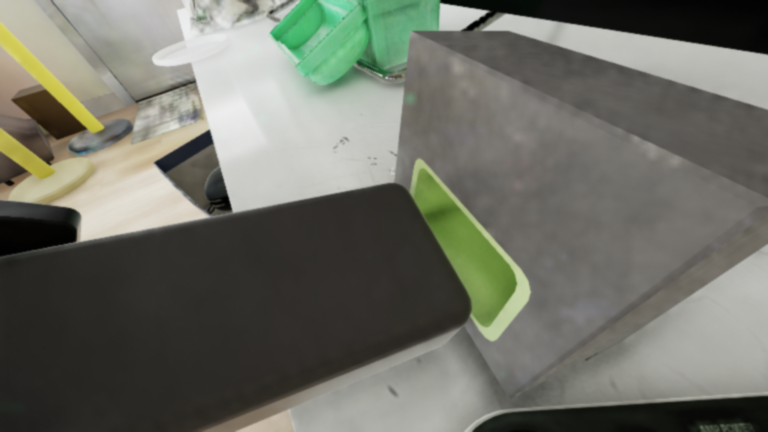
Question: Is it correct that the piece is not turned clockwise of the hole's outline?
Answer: No
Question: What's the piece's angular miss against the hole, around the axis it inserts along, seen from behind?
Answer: 8 degrees clockwise
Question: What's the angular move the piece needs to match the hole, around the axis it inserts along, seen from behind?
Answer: 8 degrees counterclockwise
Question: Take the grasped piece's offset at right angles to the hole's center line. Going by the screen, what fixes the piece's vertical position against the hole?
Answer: Bring it higher
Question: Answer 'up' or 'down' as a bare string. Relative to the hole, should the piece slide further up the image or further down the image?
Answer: up
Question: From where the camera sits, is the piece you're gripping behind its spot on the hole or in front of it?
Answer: Behind
